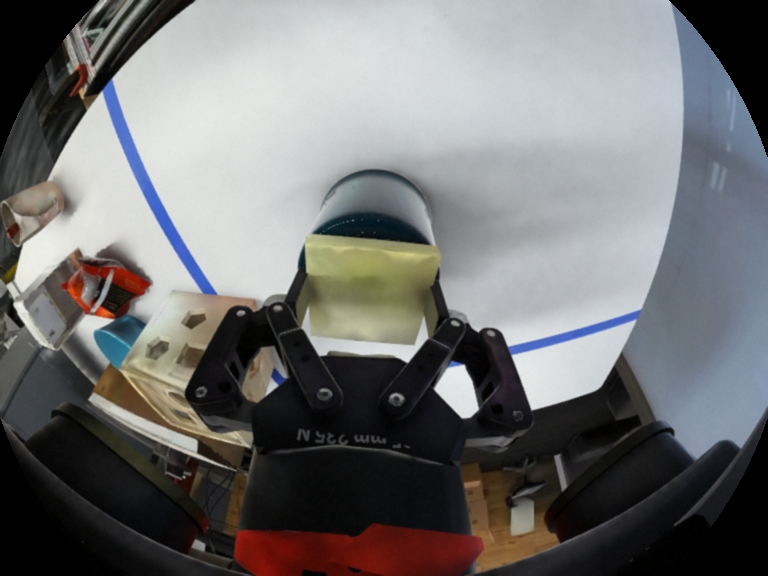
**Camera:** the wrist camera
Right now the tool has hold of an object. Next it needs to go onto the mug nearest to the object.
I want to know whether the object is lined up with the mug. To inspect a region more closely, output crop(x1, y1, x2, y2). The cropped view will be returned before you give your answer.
crop(250, 140, 520, 410)
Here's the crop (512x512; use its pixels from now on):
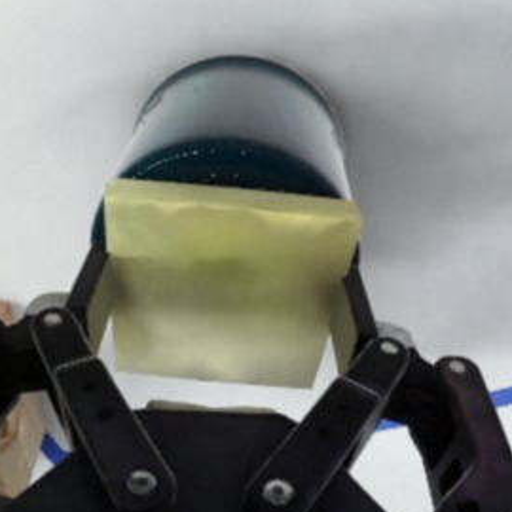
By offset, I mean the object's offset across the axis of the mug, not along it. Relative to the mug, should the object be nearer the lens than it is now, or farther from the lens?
Nearer
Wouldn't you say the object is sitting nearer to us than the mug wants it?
No
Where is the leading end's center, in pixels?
(221, 285)
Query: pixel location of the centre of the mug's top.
(222, 271)
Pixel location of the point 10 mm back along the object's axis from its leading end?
(219, 304)
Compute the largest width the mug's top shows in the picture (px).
265 px
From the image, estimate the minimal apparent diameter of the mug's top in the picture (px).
213 px
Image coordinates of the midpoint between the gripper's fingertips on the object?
(225, 260)
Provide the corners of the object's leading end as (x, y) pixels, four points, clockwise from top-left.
(109, 173), (356, 201), (308, 371), (117, 350)
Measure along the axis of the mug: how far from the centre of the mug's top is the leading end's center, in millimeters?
2.5 mm
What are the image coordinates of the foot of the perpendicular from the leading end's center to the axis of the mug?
(222, 275)
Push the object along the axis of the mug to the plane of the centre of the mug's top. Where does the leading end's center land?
(221, 281)
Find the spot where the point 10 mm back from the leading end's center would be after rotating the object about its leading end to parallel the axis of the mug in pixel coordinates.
(219, 304)
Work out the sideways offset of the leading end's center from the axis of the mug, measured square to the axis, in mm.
4.4 mm
